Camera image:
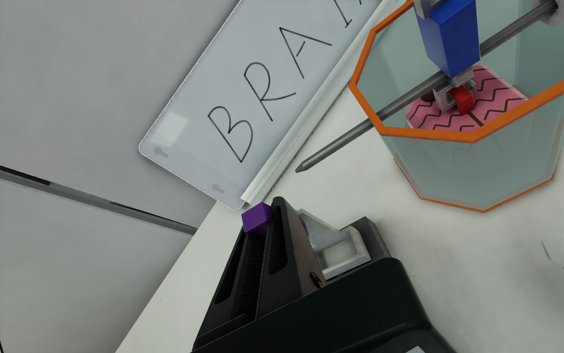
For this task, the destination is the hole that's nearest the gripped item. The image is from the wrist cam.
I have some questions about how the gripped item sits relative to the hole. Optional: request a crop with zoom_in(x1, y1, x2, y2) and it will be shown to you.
zoom_in(200, 153, 400, 353)
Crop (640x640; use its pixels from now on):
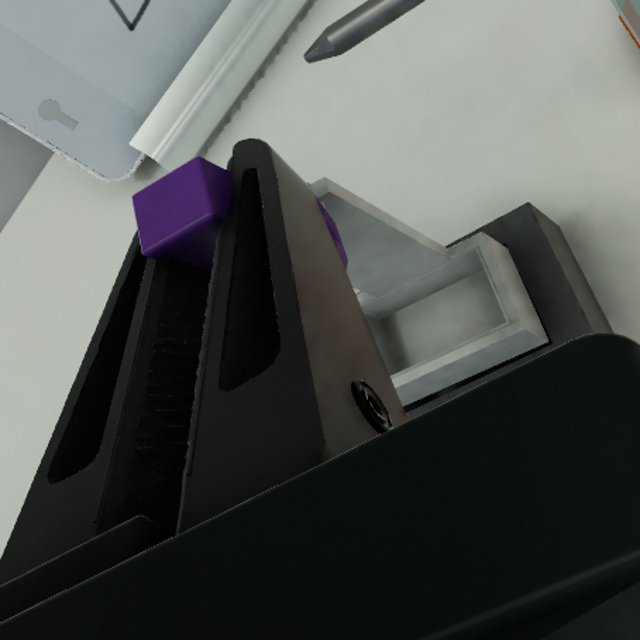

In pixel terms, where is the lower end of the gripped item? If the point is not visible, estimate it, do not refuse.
(454, 327)

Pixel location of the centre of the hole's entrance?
(452, 328)

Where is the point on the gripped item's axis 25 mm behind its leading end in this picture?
(408, 307)

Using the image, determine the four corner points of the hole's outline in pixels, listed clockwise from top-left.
(363, 314), (504, 240), (552, 343), (399, 416)

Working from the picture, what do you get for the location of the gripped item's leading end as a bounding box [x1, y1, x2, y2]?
[370, 247, 549, 407]

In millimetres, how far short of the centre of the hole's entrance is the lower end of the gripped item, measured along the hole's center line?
2.8 mm

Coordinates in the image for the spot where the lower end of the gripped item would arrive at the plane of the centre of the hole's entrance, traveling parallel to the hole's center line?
(459, 329)

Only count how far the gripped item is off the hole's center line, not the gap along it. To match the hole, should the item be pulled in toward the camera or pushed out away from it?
Pushed out

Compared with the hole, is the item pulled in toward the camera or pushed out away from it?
Pulled in

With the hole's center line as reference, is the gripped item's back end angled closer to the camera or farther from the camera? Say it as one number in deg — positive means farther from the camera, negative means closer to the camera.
-1

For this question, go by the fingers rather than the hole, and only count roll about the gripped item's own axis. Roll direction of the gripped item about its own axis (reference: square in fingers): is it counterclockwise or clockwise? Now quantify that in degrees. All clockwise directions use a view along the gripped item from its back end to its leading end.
2° clockwise

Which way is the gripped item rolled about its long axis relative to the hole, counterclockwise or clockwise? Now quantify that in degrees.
1° clockwise

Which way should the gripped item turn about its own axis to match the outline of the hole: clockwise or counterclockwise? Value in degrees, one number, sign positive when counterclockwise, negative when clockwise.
1
